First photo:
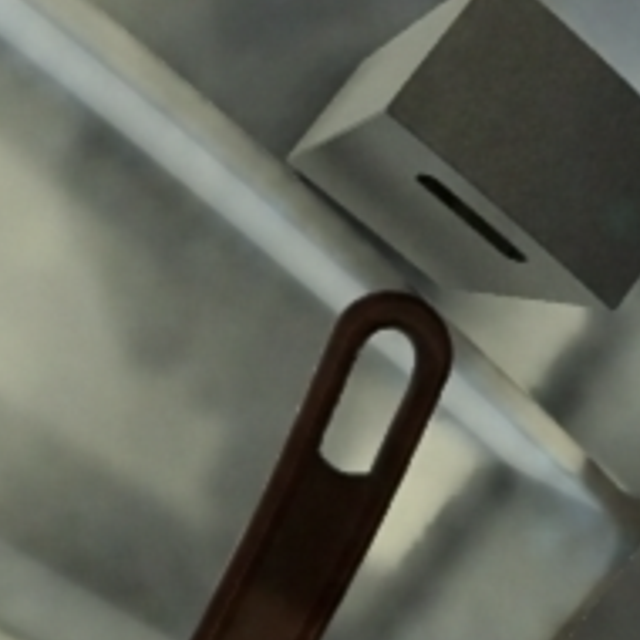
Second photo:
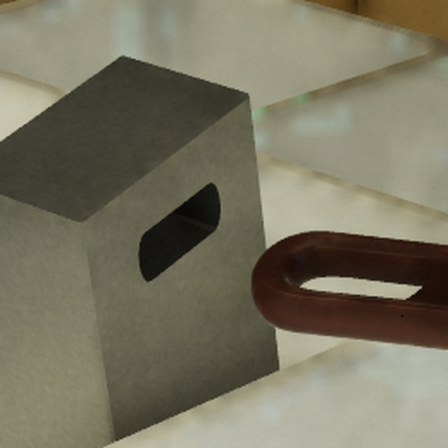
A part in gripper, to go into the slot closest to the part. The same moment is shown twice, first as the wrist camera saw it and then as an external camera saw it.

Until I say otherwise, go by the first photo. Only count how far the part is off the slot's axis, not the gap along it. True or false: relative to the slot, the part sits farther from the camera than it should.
True
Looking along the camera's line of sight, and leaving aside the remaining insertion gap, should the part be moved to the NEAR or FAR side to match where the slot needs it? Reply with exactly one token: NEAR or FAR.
NEAR
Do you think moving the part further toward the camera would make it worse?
No
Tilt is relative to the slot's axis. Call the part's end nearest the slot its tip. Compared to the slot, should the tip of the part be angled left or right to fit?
Right.
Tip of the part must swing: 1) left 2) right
2
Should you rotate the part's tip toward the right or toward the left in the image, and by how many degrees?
Toward the right, 13°
